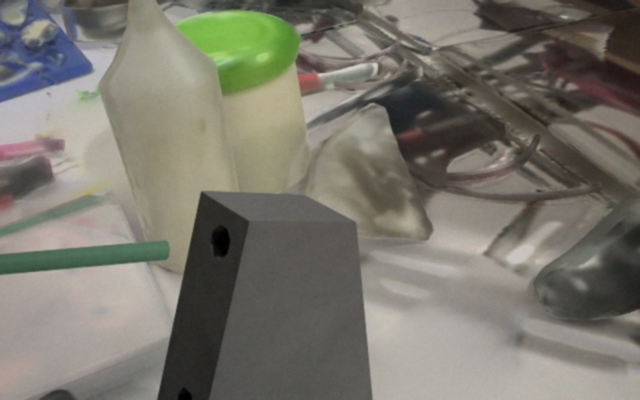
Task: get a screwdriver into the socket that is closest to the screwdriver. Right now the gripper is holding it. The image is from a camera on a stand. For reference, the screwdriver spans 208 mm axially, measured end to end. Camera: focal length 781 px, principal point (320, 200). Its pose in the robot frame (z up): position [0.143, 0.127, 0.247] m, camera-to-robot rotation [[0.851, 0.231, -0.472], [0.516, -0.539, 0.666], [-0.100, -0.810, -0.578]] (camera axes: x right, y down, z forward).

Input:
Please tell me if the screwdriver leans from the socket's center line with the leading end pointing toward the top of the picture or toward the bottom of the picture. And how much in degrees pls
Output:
up, 3.3°
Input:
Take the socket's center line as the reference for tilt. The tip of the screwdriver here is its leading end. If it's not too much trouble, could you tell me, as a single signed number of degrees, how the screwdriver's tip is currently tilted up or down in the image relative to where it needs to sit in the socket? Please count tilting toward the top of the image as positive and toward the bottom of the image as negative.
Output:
+3.3°
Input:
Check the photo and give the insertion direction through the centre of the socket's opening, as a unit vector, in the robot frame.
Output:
[0.33, 0.81, -0.48]
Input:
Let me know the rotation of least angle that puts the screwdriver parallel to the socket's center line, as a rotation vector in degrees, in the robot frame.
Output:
[-5, 5, 5]
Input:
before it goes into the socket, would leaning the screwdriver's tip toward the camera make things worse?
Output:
yes
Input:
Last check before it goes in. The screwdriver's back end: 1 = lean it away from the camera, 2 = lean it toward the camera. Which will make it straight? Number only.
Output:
2
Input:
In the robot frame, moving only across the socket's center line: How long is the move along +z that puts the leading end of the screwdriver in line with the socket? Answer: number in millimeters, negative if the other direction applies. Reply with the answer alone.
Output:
+1
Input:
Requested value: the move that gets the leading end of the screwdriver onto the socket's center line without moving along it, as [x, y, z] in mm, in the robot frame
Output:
[-0.3, 1.0, 1.4]
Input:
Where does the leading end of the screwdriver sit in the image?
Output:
(167, 250)
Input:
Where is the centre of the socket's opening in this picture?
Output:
(219, 243)
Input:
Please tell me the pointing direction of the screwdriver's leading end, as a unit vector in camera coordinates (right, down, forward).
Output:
[0.83, -0.04, 0.56]
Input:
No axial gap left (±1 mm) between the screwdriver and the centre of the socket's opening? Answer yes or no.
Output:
no
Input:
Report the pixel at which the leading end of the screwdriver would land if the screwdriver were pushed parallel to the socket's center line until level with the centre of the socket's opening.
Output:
(219, 249)
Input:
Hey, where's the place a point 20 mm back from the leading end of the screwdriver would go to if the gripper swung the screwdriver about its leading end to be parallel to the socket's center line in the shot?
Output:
(97, 251)
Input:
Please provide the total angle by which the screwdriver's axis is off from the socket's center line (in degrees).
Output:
8.4°
